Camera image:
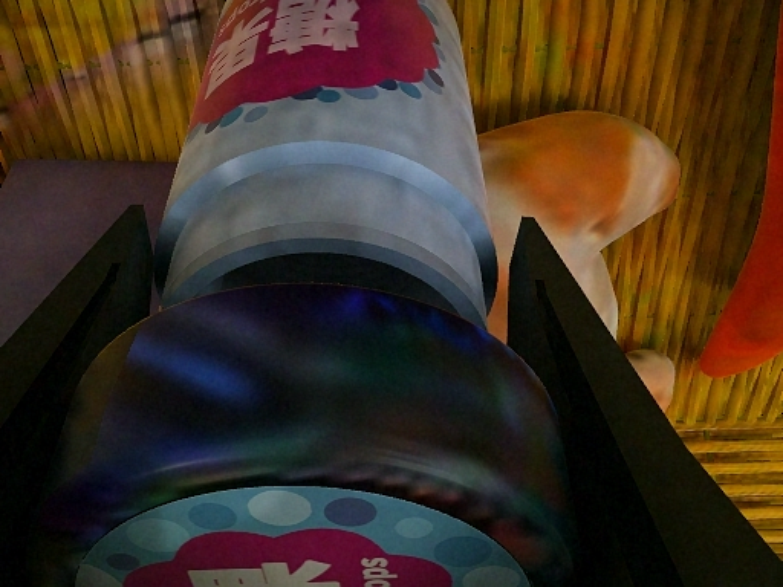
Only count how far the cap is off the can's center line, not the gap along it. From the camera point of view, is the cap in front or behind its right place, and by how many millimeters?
In front, 3.7 mm

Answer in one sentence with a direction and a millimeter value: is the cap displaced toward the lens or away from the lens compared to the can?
It is displaced 3.7 mm toward the lens.

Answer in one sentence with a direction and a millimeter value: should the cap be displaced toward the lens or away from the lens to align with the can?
It should be displaced 3.7 mm away from the lens.
